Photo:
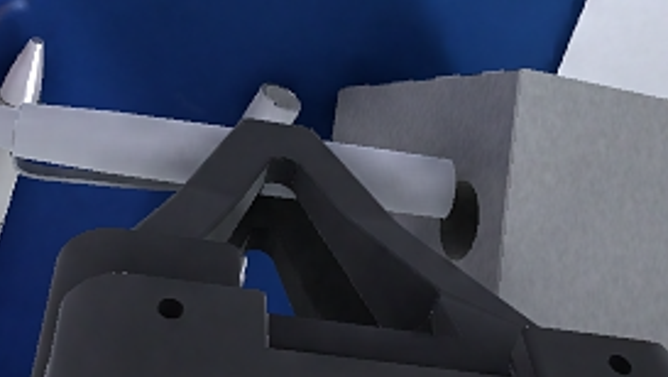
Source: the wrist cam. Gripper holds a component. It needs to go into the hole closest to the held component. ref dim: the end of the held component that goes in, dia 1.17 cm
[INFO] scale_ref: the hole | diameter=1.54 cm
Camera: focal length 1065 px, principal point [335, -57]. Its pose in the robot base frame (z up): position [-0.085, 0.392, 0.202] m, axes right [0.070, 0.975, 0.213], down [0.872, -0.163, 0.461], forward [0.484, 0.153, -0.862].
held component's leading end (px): [445, 188]
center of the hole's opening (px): [458, 219]
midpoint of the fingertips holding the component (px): [268, 154]
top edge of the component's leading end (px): [449, 159]
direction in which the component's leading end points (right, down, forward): [0.97, 0.17, 0.19]
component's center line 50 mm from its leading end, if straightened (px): [204, 148]
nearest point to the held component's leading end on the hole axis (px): [449, 218]
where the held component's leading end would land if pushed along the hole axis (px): [454, 190]

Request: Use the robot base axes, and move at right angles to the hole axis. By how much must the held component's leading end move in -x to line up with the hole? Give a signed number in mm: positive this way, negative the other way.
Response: -2.3

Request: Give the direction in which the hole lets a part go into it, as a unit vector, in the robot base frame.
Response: [0.43, 0.90, 0.00]

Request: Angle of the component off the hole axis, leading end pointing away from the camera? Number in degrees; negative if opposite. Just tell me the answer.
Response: -10

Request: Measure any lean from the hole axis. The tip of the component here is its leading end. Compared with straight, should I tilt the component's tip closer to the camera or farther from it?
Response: Farther from the camera.

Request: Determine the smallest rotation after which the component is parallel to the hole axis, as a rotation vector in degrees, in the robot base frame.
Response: [-6, 3, -7]

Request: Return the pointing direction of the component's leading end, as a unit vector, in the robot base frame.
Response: [0.31, 0.94, 0.12]

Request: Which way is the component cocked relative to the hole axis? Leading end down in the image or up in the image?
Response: up

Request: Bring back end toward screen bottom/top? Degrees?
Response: Toward screen top, 2°

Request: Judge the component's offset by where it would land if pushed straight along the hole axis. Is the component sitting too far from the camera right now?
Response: Yes

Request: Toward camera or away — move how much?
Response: 3.1 mm toward the camera.

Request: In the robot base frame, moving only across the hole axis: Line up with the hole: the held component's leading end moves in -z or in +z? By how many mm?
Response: +z, 5.8 mm
